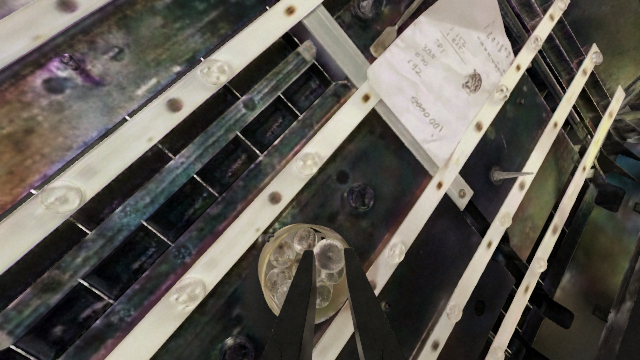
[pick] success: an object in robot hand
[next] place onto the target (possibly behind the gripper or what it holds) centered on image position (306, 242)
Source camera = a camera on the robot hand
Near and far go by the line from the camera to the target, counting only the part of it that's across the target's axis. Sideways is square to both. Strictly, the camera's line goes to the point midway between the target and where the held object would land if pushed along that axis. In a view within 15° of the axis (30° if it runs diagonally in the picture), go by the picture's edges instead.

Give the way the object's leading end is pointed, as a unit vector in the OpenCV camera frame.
[0.05, 0.17, 0.98]
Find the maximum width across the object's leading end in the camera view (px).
35 px
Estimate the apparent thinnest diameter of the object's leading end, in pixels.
33 px
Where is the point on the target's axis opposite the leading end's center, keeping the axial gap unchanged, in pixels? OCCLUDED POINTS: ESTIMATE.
(329, 254)
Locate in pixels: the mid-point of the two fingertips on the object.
(327, 253)
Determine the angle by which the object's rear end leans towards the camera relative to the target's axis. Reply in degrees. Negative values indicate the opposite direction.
24
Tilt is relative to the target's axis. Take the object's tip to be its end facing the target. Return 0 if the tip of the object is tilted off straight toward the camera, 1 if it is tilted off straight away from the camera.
1
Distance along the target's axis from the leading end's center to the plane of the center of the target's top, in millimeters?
34.7 mm
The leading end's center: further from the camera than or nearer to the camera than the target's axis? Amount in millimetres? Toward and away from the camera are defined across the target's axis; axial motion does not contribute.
Further, 0.2 mm
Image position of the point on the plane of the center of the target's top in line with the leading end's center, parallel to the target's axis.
(307, 242)
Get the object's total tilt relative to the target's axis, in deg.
25 degrees
